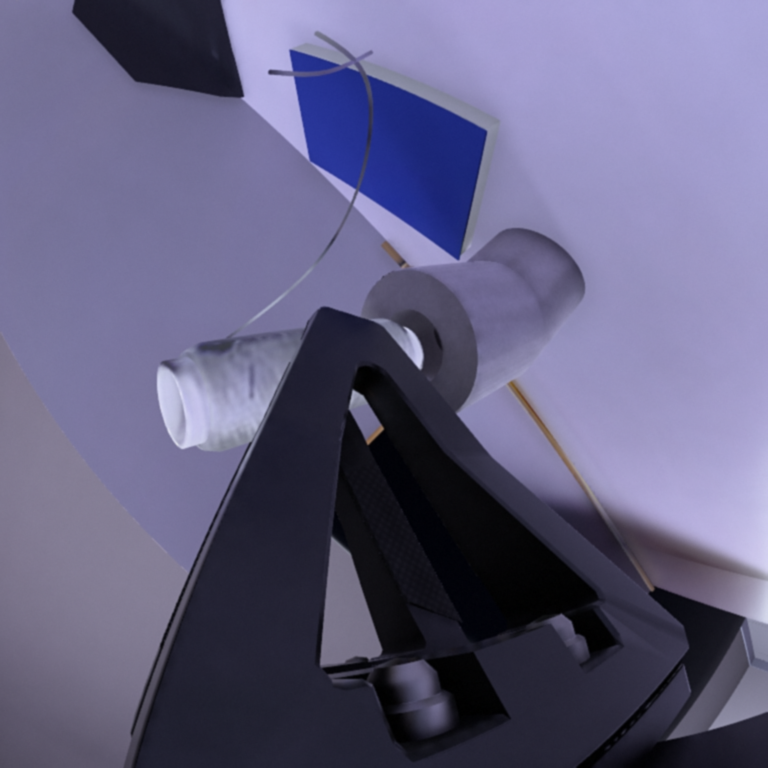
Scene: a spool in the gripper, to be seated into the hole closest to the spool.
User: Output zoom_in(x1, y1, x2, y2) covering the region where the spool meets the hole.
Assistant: zoom_in(60, 120, 530, 590)
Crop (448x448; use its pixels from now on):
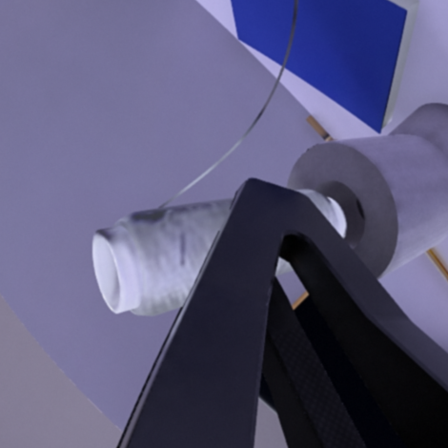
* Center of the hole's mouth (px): x=335, y=216
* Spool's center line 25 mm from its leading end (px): x=251, y=239
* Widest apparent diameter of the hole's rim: 74 px
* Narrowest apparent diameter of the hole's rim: 53 px
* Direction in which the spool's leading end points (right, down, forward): [0.66, -0.19, 0.73]
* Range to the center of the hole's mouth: 10.3 cm
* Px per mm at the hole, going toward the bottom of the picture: 3.7
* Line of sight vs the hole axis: 44°
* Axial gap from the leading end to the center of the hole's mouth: 5 mm
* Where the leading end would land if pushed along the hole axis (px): x=336, y=219
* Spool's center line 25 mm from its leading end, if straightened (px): x=247, y=249
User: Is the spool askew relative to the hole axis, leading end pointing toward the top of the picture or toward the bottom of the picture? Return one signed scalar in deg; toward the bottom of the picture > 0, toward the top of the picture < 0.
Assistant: 4
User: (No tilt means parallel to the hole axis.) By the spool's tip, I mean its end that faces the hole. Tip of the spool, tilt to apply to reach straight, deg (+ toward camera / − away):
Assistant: 6°
